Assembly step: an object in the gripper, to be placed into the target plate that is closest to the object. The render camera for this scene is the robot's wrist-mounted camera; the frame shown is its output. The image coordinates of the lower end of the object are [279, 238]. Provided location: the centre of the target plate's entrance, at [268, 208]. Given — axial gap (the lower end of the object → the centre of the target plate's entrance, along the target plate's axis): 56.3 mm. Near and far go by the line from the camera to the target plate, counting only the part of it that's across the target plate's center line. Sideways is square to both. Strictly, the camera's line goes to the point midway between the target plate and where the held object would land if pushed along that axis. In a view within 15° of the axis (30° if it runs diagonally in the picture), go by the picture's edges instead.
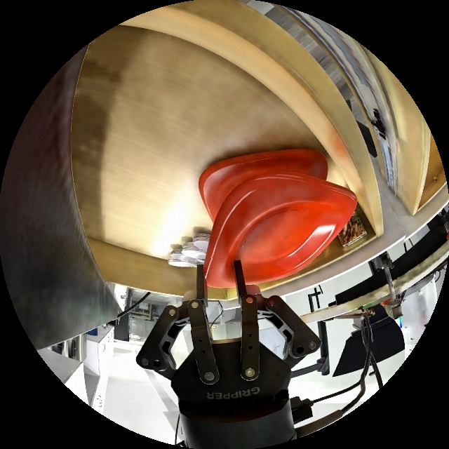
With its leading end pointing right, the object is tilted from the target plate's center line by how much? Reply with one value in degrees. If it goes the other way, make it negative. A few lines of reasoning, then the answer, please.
Leading end at [279, 238]
10 mm back along its center line: [283, 246]
If it were straight, that would be at [281, 247]
The difference has a component of 2.0 px right
At about 1.01 px/mm, that's 2.0 / 1.01 = 2.0 mm
Its back end leans asin(2.0 / 10) = 12° that way, so its leading end points left
So: -12
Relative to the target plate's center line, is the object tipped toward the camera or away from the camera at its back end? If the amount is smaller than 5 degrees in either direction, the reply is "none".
none
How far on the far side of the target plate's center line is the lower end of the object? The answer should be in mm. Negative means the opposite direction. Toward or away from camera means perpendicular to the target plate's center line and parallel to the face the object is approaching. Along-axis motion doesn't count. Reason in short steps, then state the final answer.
Leading end at [279, 238], target plate at [268, 208]
Gap along the axis ≈ 56.3 mm
Pushed straight in, it lands at [267, 198]
Its miss has a component of 9.2 px toward the camera
Scale that way ≈ 0.52 px/mm
Offset = 9.2 / 0.52 = 17.7 mm
So: -17.7
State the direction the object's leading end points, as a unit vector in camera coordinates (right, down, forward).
[-0.22, -0.72, 0.66]
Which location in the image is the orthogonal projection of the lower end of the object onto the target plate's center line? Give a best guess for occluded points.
[279, 246]
